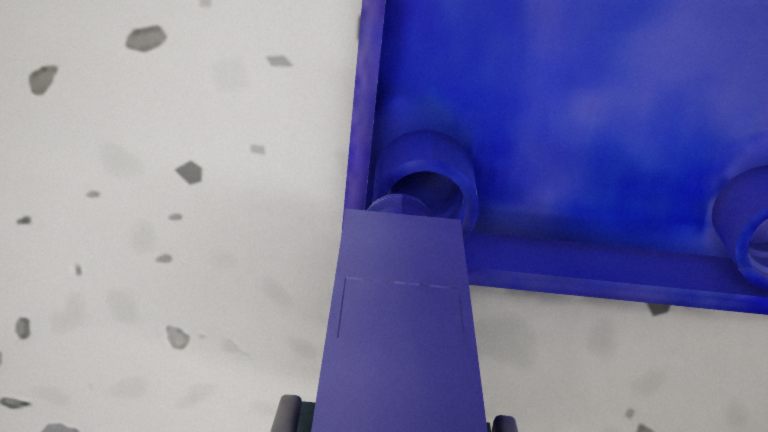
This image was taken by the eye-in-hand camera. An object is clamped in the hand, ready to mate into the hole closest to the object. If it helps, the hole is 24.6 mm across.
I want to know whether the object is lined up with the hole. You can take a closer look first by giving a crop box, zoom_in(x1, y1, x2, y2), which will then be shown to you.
zoom_in(270, 112, 590, 432)
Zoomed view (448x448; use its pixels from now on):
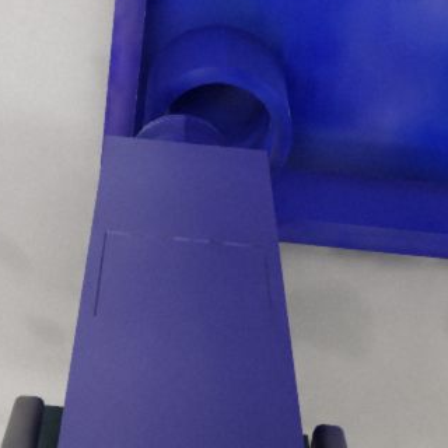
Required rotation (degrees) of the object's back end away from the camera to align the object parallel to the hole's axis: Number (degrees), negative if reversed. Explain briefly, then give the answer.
Leading end at (179, 158)
50 mm back along its center line: (177, 280)
If it were straight, that would be at (175, 290)
The difference has a component of 9.4 px towards the camera
At about 4.96 px/mm, that's 9.4 / 4.96 = 1.9 mm
Its back end leans asin(1.9 / 50) = 2° that way, so its leading end points away from the camera
Answer: 2
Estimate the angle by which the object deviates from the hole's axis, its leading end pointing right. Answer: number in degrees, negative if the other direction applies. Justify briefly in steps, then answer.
Leading end at (179, 158)
50 mm back along its center line: (177, 280)
If it were straight, that would be at (175, 290)
The difference has a component of 1.5 px right
At about 5.84 px/mm, that's 1.5 / 5.84 = 0.3 mm
Its back end leans asin(0.3 / 50) = 0° that way
Answer: 0
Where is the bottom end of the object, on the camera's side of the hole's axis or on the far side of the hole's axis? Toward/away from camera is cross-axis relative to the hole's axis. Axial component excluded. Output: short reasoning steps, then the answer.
Leading end at (179, 158), hole at (217, 135)
Gap along the axis ≈ 16.4 mm
Pushed straight in, it lands at (180, 124)
Its miss has a component of 10.6 px towards the camera
Scale that way ≈ 4.13 px/mm
Offset = 10.6 / 4.13 = 2.6 mm
Answer: camera's side
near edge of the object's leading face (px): (179, 112)
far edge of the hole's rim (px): (216, 186)
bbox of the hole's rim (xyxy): [160, 83, 274, 185]
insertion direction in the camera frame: [0.03, -0.44, 0.90]
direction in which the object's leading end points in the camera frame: [0.02, -0.41, 0.91]
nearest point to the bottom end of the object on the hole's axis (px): (218, 169)
